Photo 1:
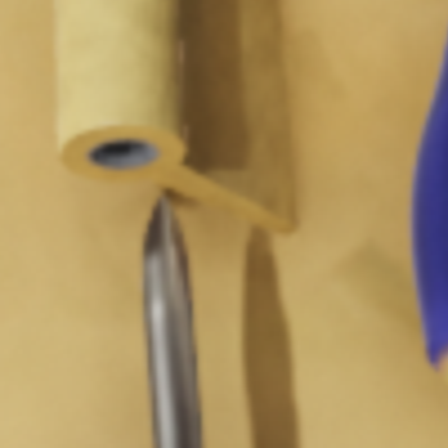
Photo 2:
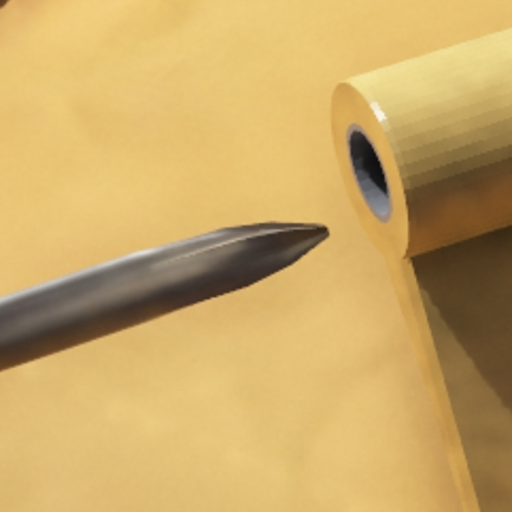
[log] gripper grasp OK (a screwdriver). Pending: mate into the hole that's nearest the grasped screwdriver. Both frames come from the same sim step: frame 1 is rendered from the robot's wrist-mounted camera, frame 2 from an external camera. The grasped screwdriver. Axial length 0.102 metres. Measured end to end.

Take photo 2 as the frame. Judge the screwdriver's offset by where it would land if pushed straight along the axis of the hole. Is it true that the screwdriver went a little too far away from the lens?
No
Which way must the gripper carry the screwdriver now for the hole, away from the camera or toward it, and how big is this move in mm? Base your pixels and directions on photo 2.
Away from the camera, 3 mm.
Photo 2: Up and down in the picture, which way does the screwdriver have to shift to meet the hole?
Up
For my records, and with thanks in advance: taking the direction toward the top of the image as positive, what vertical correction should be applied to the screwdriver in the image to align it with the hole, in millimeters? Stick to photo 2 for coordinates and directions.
+3 mm
